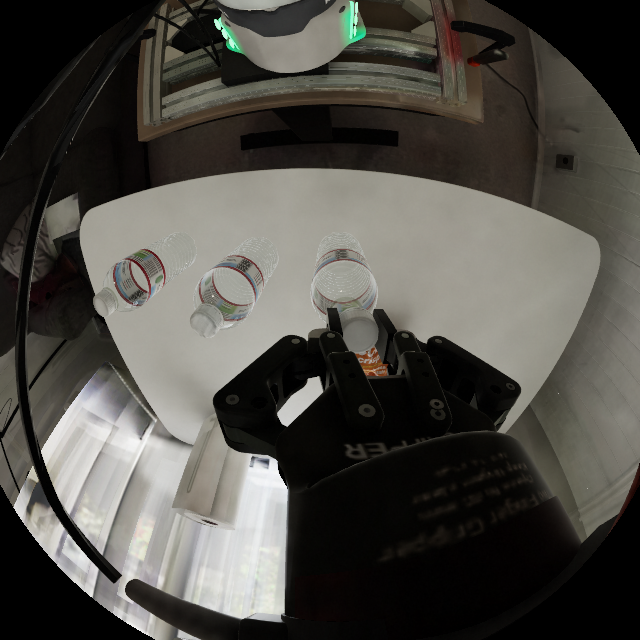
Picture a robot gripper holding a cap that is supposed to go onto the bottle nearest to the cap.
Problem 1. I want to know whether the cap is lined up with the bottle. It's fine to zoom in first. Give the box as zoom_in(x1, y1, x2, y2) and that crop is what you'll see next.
zoom_in(290, 230, 420, 360)
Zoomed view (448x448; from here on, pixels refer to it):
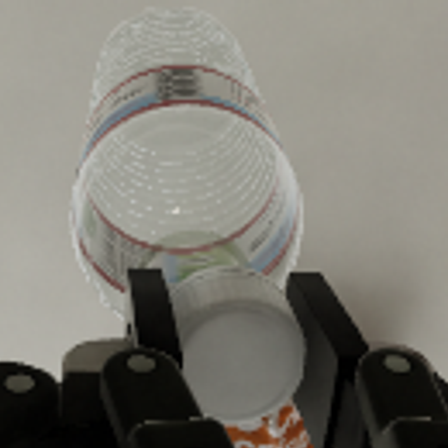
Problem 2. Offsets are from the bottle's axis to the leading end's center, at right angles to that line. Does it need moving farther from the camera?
Yes.
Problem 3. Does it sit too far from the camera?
No.
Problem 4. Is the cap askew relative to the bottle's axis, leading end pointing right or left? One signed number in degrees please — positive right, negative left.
-5
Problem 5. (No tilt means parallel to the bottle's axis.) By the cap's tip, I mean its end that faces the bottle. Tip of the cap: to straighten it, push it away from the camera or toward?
Toward
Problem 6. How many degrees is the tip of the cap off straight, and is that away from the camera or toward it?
6°, away from the camera
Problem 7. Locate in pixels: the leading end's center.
(224, 330)
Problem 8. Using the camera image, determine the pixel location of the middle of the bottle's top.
(193, 287)
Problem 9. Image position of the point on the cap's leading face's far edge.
(230, 389)
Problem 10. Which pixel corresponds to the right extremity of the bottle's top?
(255, 281)
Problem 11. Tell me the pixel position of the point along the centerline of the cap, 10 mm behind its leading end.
(232, 354)
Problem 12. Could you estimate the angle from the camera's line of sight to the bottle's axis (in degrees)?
31
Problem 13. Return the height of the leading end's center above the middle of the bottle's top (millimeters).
34.3
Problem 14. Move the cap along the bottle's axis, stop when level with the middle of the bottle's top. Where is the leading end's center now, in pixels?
(213, 248)
